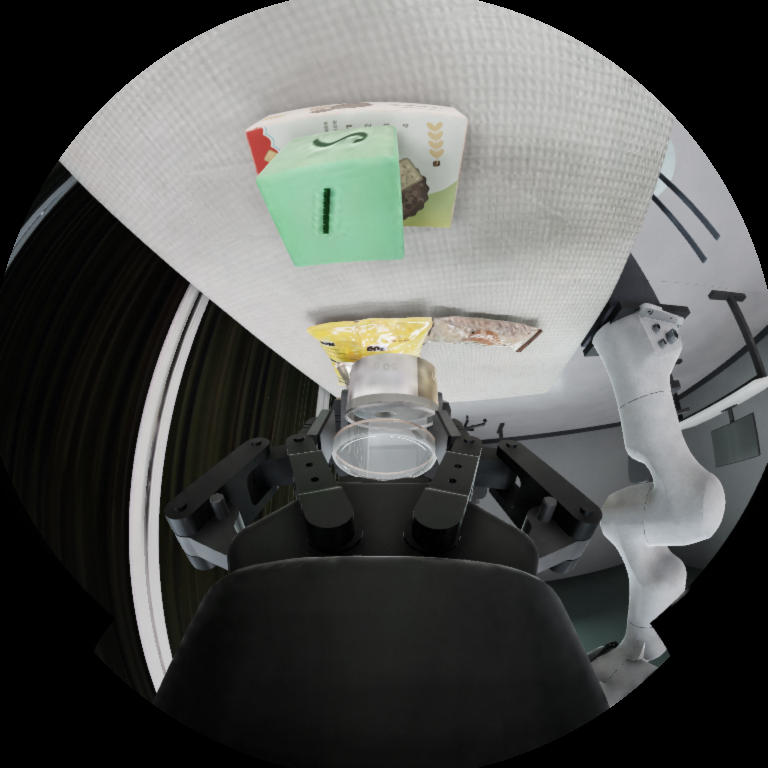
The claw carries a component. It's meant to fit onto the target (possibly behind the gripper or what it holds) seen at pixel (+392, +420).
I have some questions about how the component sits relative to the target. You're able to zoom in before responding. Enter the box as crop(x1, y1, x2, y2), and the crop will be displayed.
crop(320, 360, 500, 540)
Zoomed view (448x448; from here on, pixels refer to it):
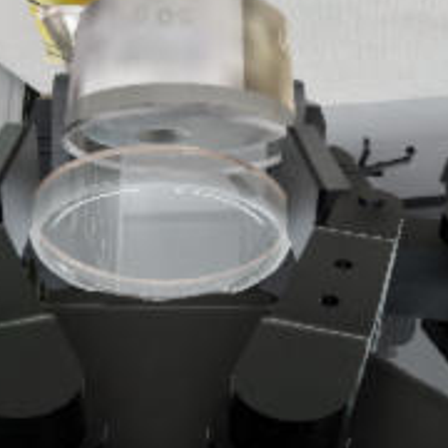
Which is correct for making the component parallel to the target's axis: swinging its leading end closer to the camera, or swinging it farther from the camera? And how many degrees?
closer, 23 degrees
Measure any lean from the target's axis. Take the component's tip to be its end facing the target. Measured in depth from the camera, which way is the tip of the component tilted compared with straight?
Away from the camera
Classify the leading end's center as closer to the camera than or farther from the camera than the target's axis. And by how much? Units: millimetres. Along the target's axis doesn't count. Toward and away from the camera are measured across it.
Hard to tell from this view: somewhere between 2.0 mm closer and 8.0 mm farther. A closer look or another angle would help.
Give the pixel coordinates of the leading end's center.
(160, 223)
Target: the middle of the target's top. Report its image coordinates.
(179, 151)
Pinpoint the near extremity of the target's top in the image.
(182, 115)
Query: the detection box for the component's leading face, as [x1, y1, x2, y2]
[30, 143, 291, 281]
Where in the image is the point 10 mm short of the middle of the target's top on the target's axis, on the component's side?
(179, 190)
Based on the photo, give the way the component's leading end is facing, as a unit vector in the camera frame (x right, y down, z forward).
[0.02, -0.70, 0.71]
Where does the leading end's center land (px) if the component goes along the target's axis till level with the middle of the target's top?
(162, 151)
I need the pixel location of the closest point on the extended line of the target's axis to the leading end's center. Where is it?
(178, 224)
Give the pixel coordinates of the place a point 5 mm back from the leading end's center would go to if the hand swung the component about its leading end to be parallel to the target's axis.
(160, 244)
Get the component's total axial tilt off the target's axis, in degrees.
23 degrees
